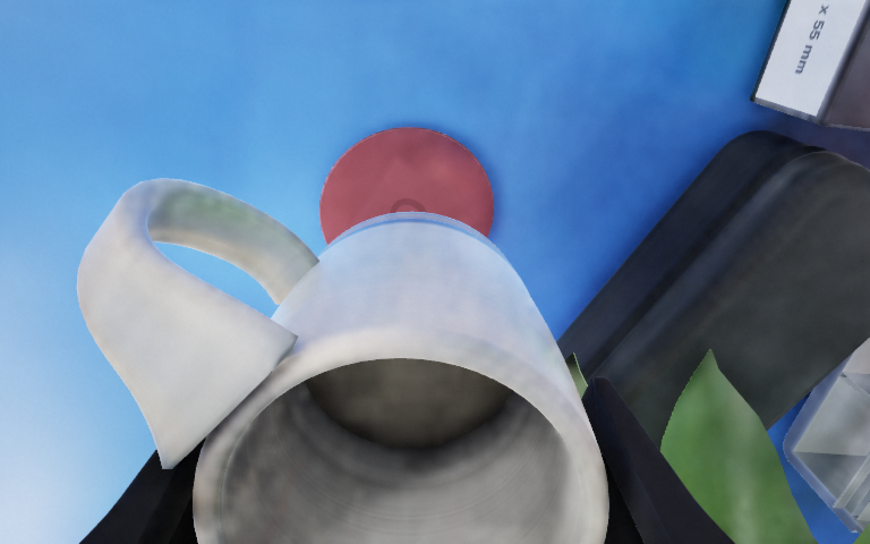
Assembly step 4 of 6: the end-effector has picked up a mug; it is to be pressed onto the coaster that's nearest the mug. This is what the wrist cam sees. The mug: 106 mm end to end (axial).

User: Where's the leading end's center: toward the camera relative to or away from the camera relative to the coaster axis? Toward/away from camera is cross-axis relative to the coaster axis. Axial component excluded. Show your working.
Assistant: Leading end at [412, 326], coaster at [408, 215]
Gap along the axis ≈ 100.9 mm
Pushed straight on, it lands at [394, 216]
Its miss has a component of 1.9 px toward the camera
Scale that way ≈ 1.85 px/mm
Offset = 1.9 / 1.85 = 1.0 mm
Answer: Toward
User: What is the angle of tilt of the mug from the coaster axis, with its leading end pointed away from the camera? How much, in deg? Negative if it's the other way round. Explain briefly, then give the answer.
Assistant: If it were straight, the mug would be seen about 34° from end-on
It's seen about 20° from end-on
Its tail end leans 34 - 20 = 14° toward the camera, so its leading end points away from the camera
Answer: 14
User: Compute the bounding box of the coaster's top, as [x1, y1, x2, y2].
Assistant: [319, 127, 494, 290]
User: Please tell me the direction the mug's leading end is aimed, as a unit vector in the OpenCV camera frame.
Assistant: [-0.04, -0.26, 0.97]
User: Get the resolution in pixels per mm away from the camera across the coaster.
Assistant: 1.8
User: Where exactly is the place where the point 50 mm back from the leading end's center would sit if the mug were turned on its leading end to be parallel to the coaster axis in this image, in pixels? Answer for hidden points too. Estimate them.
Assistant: [428, 428]
